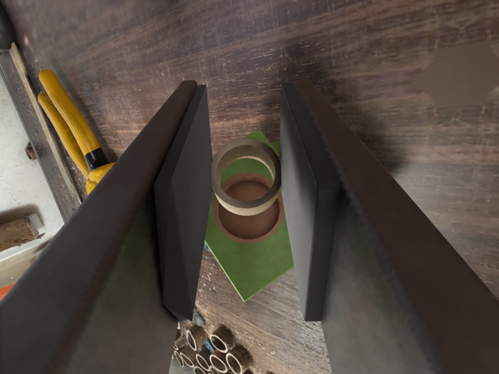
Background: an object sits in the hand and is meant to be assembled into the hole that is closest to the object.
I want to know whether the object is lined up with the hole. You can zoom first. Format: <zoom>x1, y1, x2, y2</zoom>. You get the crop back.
<zoom>170, 120, 340, 290</zoom>
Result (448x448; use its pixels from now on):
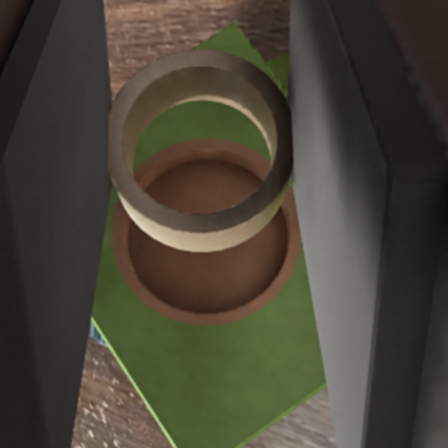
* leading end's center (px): (202, 166)
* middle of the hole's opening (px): (206, 229)
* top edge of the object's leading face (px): (202, 83)
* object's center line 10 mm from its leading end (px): (200, 141)
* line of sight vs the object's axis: 16°
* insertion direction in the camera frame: [0.02, 0.23, 0.97]
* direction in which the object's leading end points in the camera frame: [0.01, 0.26, 0.97]
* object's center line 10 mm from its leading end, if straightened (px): (199, 143)
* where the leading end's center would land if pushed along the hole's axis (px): (208, 219)
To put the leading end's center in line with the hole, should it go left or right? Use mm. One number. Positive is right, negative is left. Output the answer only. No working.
0
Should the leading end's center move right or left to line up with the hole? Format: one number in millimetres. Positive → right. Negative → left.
0
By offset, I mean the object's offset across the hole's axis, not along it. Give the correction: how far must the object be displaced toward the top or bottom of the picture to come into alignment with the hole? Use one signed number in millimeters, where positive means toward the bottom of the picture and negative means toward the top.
+2 mm
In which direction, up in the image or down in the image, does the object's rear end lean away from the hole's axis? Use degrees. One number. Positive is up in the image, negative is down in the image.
+2
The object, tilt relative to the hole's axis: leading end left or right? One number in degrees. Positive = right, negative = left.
-1
